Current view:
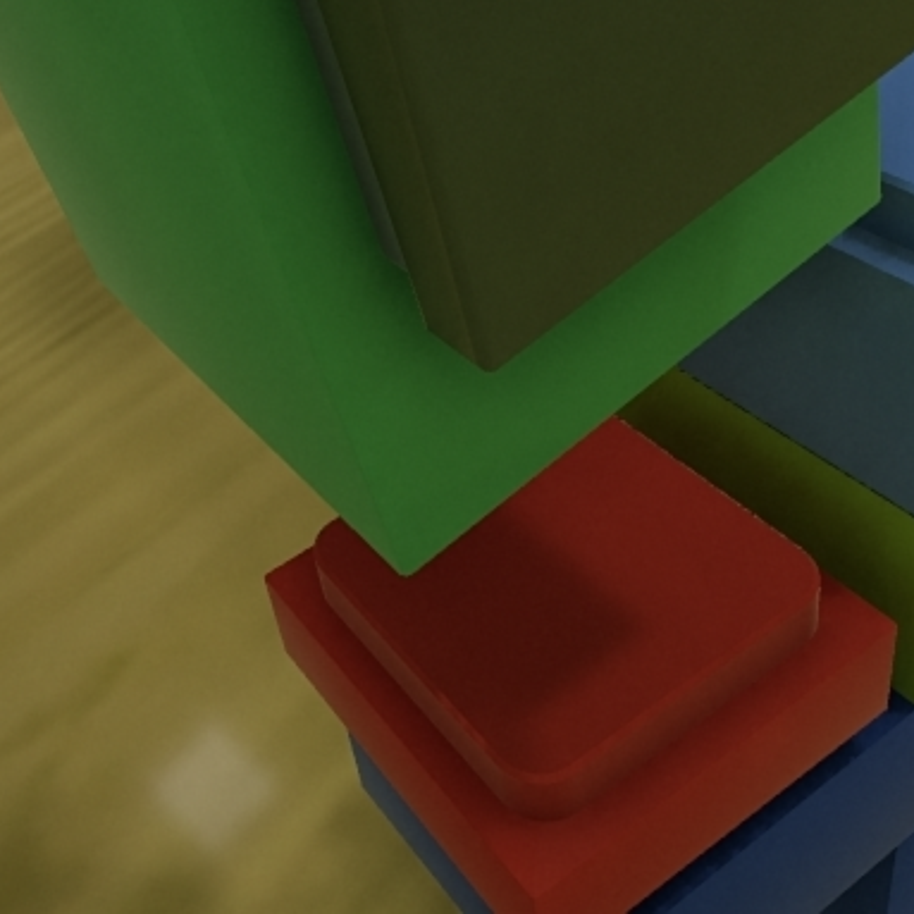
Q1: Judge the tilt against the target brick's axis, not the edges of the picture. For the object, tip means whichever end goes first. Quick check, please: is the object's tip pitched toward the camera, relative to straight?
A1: No
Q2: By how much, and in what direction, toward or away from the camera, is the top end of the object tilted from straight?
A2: 4° toward the camera
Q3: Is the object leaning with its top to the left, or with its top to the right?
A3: Top to the left
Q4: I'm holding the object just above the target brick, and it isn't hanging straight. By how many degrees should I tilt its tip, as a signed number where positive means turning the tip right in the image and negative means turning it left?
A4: -6°
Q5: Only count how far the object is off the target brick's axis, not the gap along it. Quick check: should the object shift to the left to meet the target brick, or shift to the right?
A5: It should shift to the right.
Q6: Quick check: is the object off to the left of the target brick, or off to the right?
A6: It's off to the left.
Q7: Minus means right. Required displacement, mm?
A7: -4.2 mm
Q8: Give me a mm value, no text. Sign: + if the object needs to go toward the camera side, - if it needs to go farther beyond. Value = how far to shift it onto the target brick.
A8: -2.4
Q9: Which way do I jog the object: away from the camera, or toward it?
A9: away
